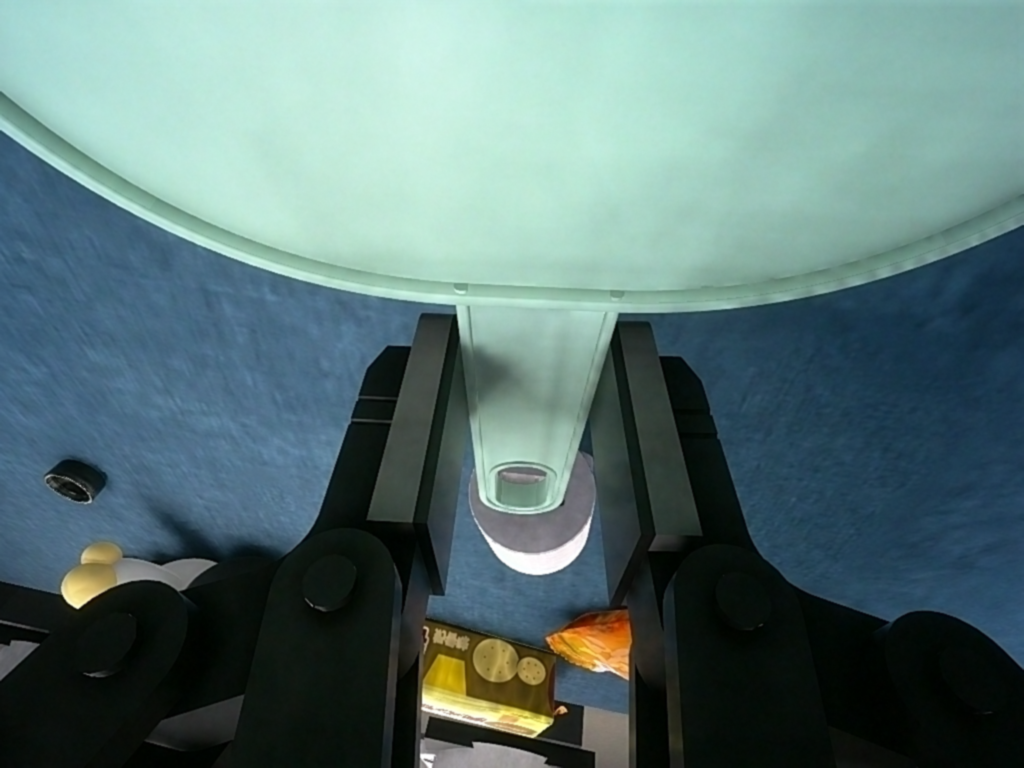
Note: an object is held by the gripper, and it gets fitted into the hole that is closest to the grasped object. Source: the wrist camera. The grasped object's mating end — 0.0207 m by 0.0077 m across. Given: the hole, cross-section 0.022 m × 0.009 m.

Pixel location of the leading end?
(520, 501)
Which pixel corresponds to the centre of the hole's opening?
(531, 488)
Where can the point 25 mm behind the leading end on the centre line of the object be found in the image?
(524, 457)
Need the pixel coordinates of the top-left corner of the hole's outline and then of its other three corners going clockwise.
(500, 471), (566, 479), (564, 506), (496, 498)
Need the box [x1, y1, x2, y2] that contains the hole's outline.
[496, 471, 566, 506]
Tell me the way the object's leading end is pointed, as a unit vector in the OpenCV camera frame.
[-0.02, 0.57, 0.82]
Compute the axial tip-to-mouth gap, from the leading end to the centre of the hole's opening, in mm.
30
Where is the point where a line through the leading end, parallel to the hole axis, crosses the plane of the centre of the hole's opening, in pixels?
(526, 527)
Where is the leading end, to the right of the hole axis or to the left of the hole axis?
Left
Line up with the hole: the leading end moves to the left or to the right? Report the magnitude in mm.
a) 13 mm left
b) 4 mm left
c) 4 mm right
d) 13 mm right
c
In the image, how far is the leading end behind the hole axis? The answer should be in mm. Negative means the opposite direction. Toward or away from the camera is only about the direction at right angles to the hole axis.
-12
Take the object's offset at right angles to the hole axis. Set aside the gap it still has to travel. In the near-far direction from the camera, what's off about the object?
It's too near the camera.
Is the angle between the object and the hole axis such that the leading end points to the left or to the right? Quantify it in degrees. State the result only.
7° left
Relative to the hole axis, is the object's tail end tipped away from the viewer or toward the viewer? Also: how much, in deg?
5° away
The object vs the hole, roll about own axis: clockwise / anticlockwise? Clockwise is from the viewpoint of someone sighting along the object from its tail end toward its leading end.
Anticlockwise
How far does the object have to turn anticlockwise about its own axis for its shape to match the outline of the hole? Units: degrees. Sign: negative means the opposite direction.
-6
